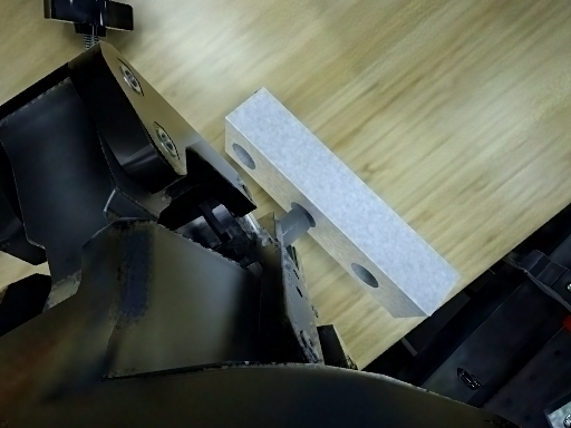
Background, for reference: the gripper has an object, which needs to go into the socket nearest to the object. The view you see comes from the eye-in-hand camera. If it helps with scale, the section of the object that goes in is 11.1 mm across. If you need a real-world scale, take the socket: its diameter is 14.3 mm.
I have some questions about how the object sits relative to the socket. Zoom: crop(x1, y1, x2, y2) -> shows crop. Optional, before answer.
crop(260, 160, 380, 280)
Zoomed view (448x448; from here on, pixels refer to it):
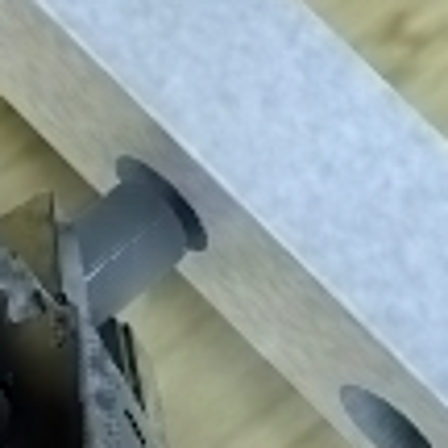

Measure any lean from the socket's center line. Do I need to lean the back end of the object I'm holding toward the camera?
No.

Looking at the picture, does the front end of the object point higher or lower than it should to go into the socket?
lower

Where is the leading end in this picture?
(153, 219)

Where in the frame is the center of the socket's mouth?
(160, 204)

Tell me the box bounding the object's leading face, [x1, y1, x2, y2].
[117, 177, 189, 260]

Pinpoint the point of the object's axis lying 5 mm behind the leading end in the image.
(122, 244)

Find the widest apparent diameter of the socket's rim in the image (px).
127

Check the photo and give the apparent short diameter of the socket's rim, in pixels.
42

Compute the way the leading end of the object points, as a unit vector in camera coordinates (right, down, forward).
[0.70, -0.55, 0.46]

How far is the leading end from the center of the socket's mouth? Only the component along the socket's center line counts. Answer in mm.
2.1 mm

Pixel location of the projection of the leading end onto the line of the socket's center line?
(148, 216)
